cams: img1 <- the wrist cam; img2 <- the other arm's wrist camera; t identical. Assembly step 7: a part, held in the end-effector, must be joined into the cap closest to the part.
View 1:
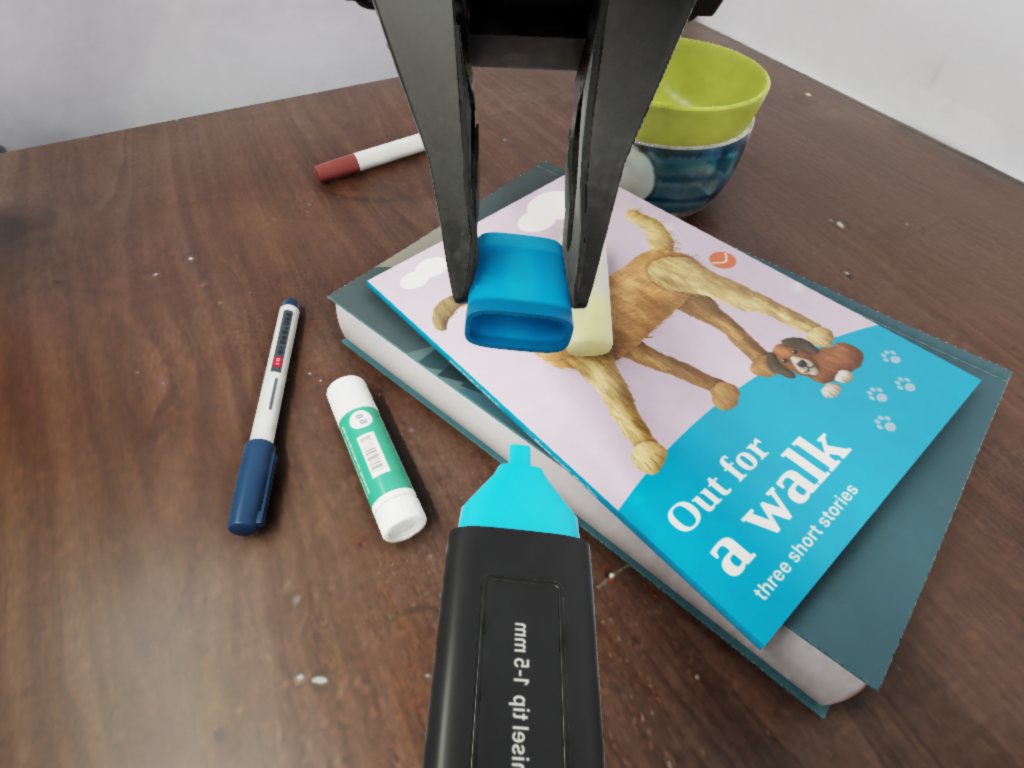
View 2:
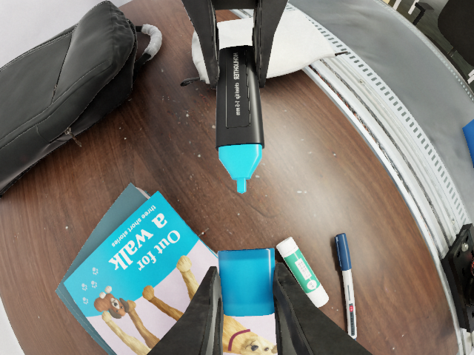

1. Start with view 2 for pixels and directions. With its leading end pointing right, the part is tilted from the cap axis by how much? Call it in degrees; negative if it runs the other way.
-1

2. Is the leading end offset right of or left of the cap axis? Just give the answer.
left

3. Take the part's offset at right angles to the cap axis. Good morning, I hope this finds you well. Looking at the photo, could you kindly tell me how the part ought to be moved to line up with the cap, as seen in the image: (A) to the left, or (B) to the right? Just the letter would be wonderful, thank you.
B

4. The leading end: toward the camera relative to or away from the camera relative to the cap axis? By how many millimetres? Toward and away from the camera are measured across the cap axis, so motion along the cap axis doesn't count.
away, 6 mm

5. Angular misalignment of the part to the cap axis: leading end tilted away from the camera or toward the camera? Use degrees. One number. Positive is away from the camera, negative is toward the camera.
7

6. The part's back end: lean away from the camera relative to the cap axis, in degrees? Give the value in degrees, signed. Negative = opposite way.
-7
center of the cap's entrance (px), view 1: (518, 332)
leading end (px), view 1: (519, 445)
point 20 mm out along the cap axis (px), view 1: (518, 396)
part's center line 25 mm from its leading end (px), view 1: (517, 546)
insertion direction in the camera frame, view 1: [0.01, -0.78, 0.62]
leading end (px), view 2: (241, 193)
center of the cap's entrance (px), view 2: (246, 249)
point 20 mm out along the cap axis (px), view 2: (243, 209)
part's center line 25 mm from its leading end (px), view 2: (240, 148)
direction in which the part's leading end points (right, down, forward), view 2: [0.03, 0.98, -0.19]
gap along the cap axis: 29 mm
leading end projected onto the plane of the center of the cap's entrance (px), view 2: (244, 249)
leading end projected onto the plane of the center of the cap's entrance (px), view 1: (519, 348)

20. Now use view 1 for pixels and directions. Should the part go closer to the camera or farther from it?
Closer

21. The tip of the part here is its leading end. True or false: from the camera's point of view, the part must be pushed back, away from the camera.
False
